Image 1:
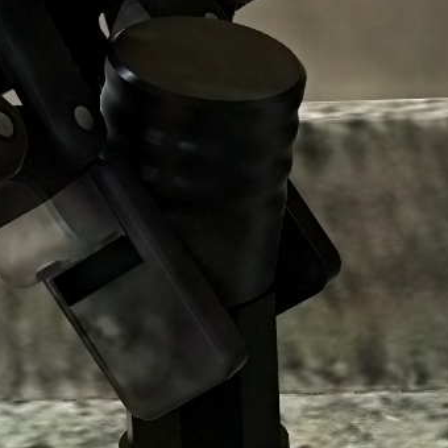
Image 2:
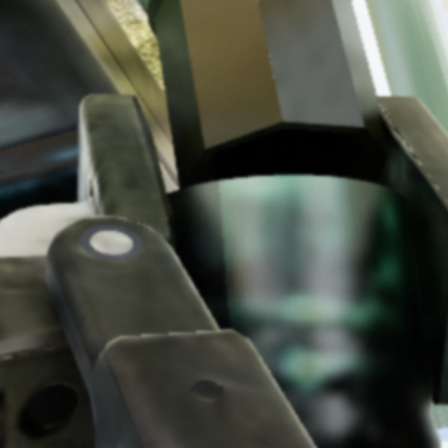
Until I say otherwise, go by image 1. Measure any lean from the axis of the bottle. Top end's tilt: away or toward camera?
toward

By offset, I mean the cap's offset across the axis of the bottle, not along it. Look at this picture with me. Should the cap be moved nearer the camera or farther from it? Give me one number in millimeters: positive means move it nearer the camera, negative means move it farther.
-2.0 mm

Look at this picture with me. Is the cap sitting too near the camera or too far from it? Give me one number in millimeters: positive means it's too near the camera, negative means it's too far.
+2.0 mm

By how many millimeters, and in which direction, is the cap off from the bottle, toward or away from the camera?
2.0 mm toward the camera

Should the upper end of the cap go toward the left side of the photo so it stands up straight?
Yes

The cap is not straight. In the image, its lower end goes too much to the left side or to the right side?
left

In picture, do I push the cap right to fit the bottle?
Yes
